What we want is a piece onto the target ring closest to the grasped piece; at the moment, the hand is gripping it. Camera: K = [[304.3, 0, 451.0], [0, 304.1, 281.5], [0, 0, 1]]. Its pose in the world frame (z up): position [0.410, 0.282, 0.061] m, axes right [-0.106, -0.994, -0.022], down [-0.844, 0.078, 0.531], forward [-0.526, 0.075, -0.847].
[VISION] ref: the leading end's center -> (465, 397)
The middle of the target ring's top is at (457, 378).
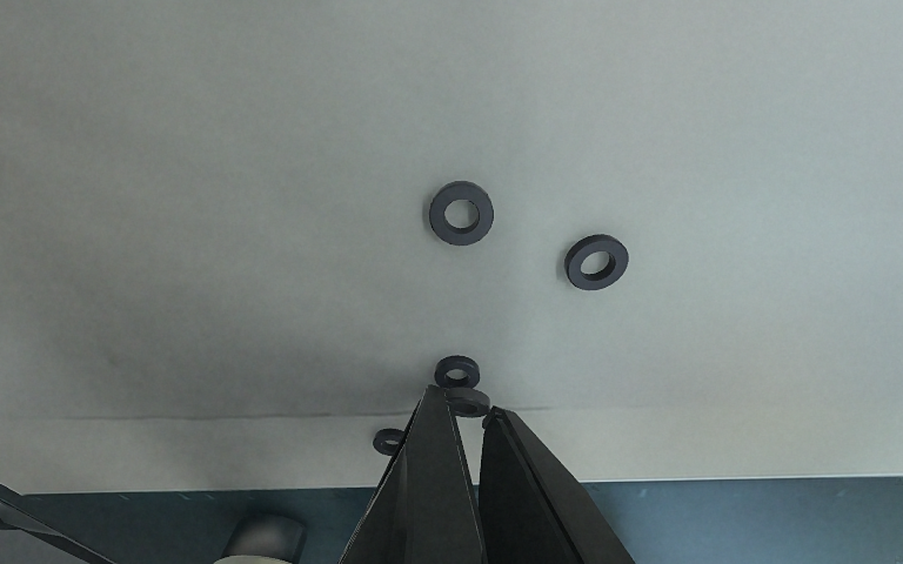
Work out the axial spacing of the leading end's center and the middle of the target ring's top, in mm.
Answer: 4.6 mm

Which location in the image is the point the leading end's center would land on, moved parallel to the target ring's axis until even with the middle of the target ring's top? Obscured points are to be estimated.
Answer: (465, 378)

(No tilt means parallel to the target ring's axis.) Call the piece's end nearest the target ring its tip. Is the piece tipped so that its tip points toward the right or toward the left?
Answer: Its tip points toward the right.

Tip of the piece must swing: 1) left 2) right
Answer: 1

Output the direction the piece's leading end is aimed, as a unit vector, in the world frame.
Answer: [0.25, -0.13, -0.96]

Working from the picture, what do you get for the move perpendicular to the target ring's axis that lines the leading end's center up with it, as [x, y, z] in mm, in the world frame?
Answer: [0.1, 1.7, 0.0]

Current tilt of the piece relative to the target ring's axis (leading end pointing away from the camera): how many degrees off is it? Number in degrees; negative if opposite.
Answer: -15

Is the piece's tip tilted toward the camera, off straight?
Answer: Yes.

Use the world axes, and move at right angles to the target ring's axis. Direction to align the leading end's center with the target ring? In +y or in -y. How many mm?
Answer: +y, 1.7 mm

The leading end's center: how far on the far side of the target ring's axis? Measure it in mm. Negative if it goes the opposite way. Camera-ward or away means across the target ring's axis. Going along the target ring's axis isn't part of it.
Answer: 0.0
